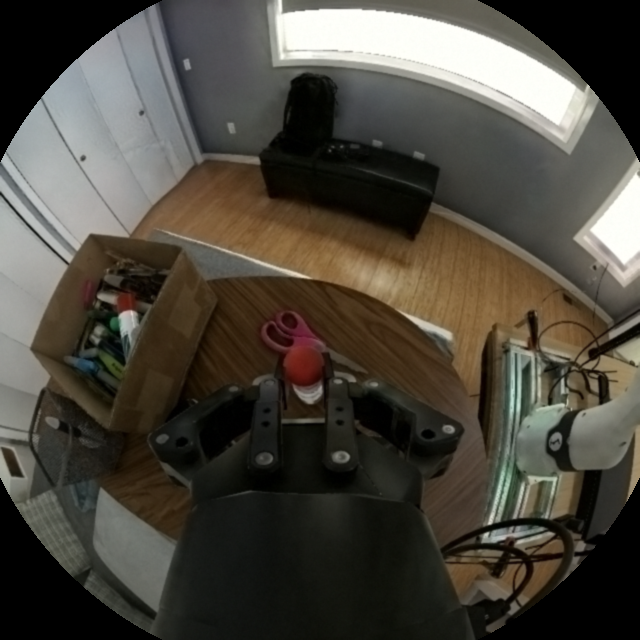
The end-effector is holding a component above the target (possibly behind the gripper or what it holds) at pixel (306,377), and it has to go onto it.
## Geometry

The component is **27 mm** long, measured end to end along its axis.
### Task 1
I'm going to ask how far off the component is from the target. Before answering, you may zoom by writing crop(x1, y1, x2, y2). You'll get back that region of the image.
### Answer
crop(250, 310, 350, 410)
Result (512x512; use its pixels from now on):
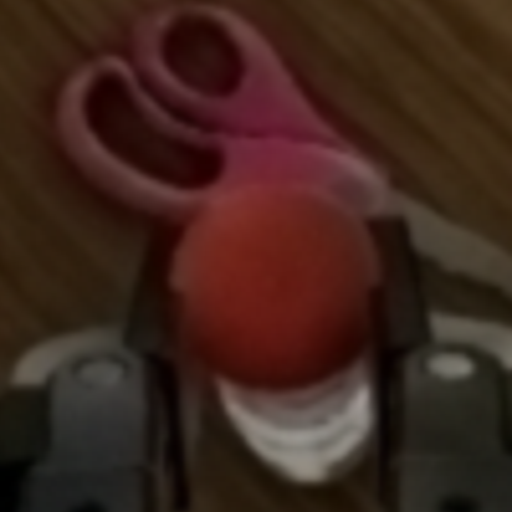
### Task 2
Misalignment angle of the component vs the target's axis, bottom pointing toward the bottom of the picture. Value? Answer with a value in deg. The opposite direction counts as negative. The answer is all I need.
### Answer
-5.8
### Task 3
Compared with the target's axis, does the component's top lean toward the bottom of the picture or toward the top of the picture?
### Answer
down
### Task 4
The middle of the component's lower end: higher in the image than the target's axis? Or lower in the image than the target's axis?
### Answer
higher
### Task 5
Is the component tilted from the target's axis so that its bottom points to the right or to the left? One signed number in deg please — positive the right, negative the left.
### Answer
-1.2
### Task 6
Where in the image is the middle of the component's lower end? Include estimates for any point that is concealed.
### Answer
(282, 308)
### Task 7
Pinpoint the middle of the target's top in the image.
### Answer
(291, 347)
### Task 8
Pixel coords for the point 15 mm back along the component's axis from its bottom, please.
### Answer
(279, 295)
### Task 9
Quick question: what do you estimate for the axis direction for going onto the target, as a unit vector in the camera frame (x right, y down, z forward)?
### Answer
[-0.01, 0.40, 0.92]
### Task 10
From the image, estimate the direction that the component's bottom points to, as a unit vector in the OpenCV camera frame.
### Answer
[-0.03, 0.31, 0.95]
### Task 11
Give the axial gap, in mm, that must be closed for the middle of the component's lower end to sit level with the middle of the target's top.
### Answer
Hard to tell when looking along the axis: probably 0 to 11 mm. A side view would help.
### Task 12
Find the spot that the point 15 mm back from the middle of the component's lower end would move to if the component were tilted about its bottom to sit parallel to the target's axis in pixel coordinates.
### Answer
(277, 284)
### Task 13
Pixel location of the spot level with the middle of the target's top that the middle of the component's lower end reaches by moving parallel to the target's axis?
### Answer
(284, 317)
